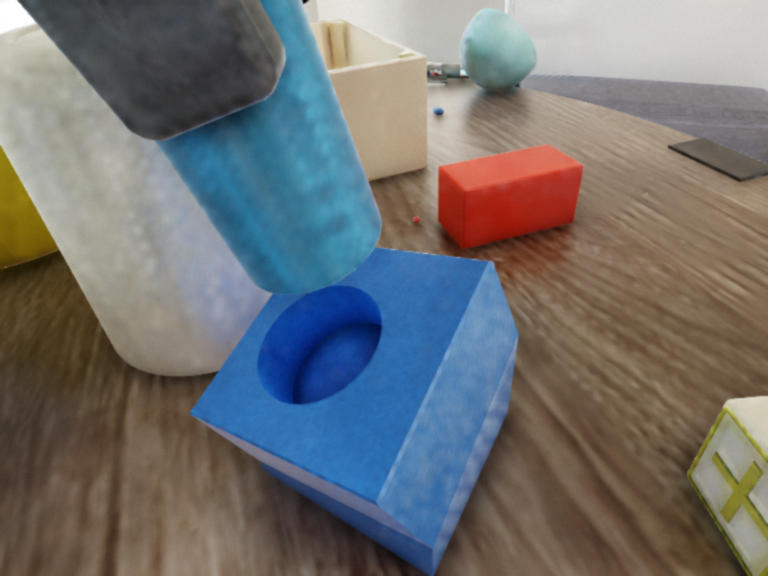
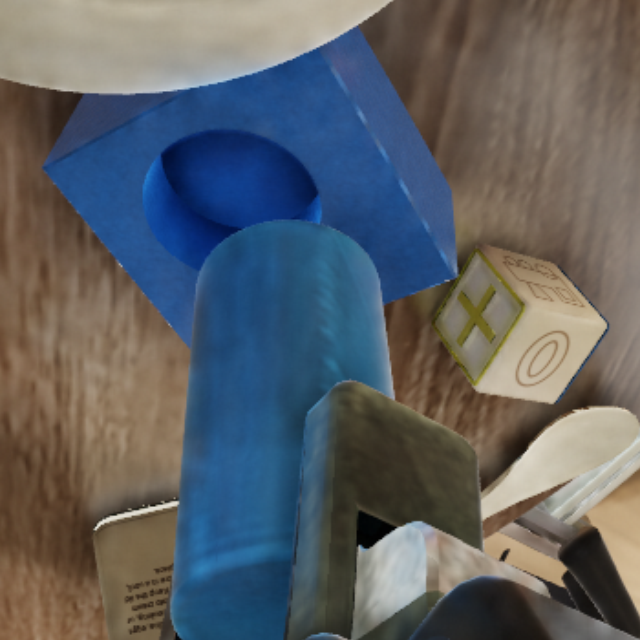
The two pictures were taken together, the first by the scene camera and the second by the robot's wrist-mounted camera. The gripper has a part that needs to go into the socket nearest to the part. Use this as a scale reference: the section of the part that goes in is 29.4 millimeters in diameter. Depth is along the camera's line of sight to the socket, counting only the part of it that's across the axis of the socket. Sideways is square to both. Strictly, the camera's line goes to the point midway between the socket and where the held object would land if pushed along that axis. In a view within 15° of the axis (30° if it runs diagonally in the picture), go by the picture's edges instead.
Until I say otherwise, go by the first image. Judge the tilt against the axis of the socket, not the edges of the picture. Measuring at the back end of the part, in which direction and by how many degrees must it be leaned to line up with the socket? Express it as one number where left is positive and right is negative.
+6°
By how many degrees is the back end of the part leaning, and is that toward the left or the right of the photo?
6°, toward the right.
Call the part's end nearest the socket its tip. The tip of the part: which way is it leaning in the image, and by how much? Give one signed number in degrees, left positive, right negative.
6°
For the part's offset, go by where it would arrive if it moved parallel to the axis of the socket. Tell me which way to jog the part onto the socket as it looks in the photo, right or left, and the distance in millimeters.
Left, 12.6 millimeters
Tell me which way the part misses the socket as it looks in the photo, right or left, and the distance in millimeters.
Right, 12.6 millimeters
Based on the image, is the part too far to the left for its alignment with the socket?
No
